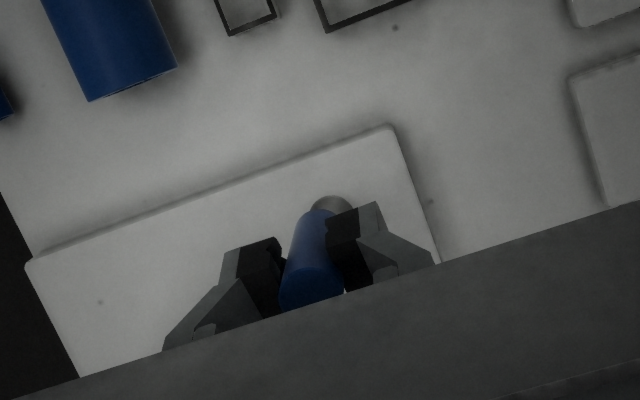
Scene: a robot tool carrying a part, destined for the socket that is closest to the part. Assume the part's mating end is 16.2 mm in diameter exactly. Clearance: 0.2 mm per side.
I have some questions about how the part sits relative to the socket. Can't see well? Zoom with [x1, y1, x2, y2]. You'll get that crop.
[200, 120, 430, 350]
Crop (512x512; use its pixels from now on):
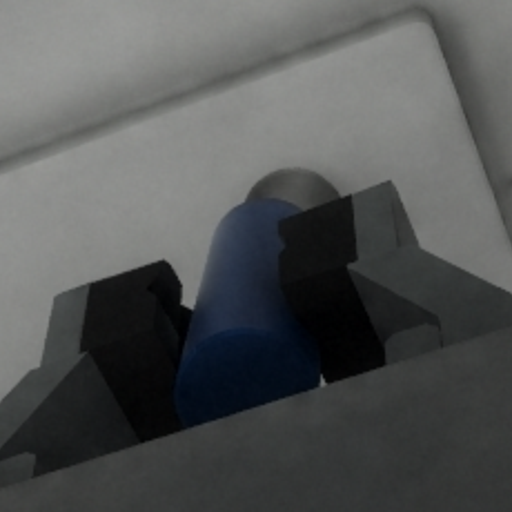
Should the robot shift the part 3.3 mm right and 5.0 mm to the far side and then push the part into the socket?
Yes. It's already straight, so go ahead.
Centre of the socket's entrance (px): (294, 217)
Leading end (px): (267, 251)
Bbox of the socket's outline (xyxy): [243, 168, 344, 266]
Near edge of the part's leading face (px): (274, 197)
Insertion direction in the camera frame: [0.05, -0.26, 0.96]
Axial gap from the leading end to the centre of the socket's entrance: 35.0 mm
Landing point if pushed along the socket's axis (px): (277, 186)
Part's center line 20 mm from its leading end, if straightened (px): (260, 298)
